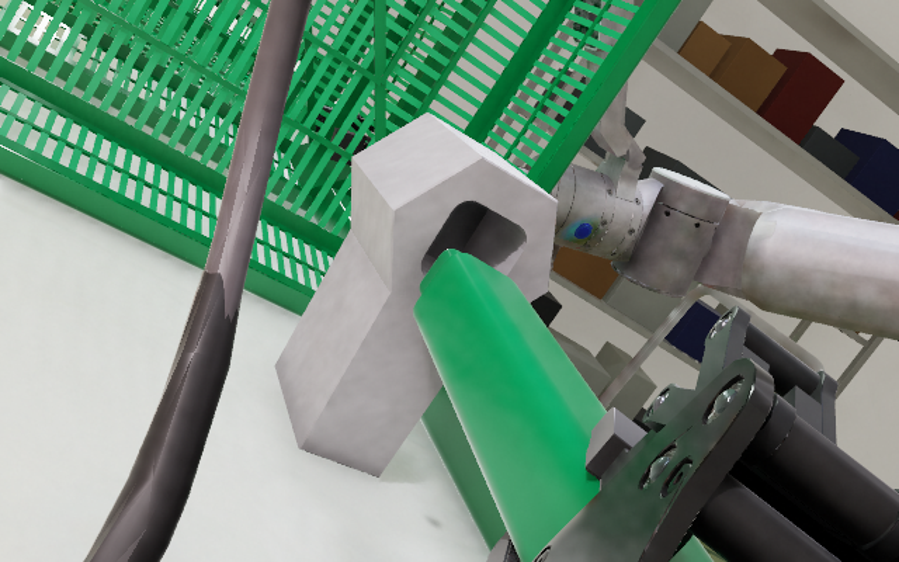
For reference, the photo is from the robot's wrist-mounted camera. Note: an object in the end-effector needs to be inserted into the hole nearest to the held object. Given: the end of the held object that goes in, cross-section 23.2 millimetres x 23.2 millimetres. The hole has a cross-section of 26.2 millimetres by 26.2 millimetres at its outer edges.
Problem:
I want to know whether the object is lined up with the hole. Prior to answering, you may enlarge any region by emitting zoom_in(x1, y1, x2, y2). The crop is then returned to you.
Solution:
zoom_in(260, 170, 570, 480)
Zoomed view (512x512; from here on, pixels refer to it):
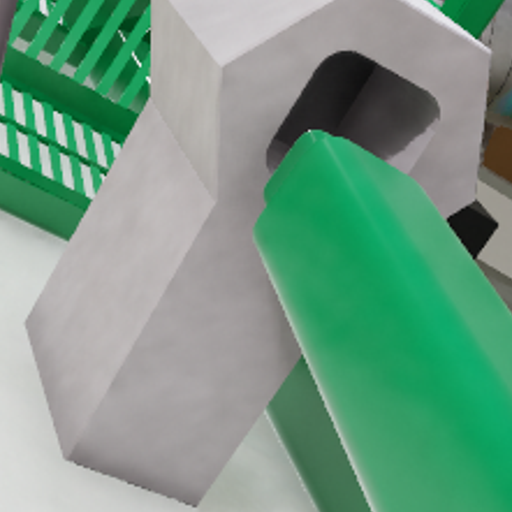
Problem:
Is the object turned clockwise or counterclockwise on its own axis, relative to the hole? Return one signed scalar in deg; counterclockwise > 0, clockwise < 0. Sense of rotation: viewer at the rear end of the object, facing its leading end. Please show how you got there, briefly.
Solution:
Across its leading end, its midline runs from [292, 219] to [346, 143]
Matched to the hole, that would run from [293, 220] to [345, 142]
So it's rolled about 2° clockwise
=> -2
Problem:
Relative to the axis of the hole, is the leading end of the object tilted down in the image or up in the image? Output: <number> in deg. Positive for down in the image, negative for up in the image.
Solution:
0
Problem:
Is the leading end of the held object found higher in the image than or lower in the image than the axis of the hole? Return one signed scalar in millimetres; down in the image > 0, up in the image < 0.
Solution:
4.9
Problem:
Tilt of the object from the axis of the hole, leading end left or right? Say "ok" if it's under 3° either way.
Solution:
right
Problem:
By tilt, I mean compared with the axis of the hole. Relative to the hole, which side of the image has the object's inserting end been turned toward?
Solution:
Right
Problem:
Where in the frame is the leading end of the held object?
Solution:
[319, 181]
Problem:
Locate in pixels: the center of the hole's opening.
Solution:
[354, 136]
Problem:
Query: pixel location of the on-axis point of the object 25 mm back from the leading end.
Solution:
[356, 247]
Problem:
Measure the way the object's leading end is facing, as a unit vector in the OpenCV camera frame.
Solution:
[-0.23, -0.41, 0.88]
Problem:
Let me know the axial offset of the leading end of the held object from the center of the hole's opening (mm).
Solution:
5.8
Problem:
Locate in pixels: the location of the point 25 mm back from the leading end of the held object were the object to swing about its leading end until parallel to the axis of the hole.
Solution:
[369, 245]
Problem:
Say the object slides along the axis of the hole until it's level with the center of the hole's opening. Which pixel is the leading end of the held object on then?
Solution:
[308, 168]
